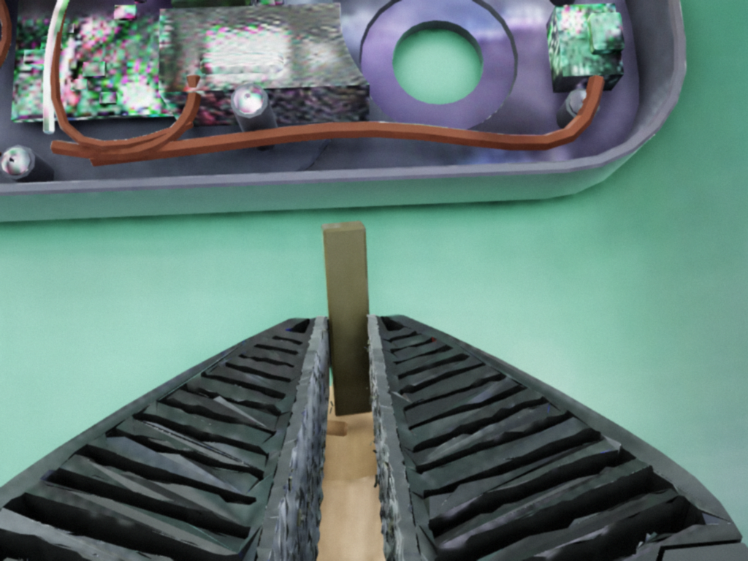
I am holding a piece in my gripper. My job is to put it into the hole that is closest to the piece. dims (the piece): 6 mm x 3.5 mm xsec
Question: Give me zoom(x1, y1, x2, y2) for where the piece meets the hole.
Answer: zoom(260, 240, 500, 480)
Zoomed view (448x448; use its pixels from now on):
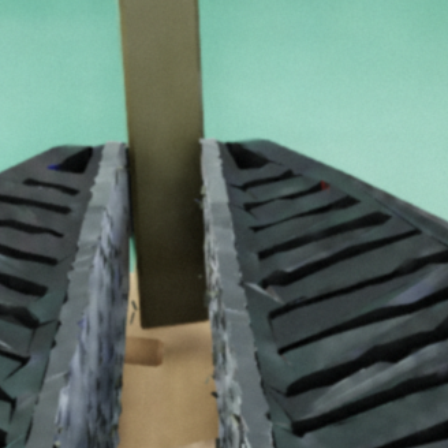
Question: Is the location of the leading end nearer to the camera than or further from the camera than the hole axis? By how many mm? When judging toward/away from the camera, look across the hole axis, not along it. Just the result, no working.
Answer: 0.8 mm further
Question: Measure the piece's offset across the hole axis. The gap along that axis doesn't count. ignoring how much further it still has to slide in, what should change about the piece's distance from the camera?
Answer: make it closer
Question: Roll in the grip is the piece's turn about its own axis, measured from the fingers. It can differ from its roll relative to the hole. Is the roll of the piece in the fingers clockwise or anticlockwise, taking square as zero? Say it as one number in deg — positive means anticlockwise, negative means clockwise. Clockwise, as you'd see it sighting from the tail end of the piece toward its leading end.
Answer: 10
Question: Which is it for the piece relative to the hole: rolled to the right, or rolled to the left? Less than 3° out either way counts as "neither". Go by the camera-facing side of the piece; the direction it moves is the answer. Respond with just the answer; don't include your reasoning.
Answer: right
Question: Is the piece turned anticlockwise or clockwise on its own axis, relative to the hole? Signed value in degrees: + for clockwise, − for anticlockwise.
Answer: -12
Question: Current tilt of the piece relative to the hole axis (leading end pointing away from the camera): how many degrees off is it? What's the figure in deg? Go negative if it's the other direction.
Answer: 2
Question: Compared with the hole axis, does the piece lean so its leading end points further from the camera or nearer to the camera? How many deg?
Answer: 2° further
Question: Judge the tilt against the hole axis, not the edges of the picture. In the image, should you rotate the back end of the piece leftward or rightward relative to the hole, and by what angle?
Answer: Rightward, 9°
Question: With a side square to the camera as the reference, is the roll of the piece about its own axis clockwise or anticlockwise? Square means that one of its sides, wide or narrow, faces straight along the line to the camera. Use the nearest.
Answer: anticlockwise
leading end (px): (174, 317)
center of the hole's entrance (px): (122, 349)
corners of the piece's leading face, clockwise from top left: (135, 311), (205, 302), (213, 323), (141, 333)
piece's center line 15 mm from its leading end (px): (165, 153)
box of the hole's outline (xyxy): [79, 331, 164, 367]
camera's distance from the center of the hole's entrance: 10.4 cm
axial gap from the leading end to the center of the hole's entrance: 3.1 mm
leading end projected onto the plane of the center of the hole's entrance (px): (170, 349)
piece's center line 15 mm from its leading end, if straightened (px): (193, 152)
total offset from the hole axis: 4.1 mm
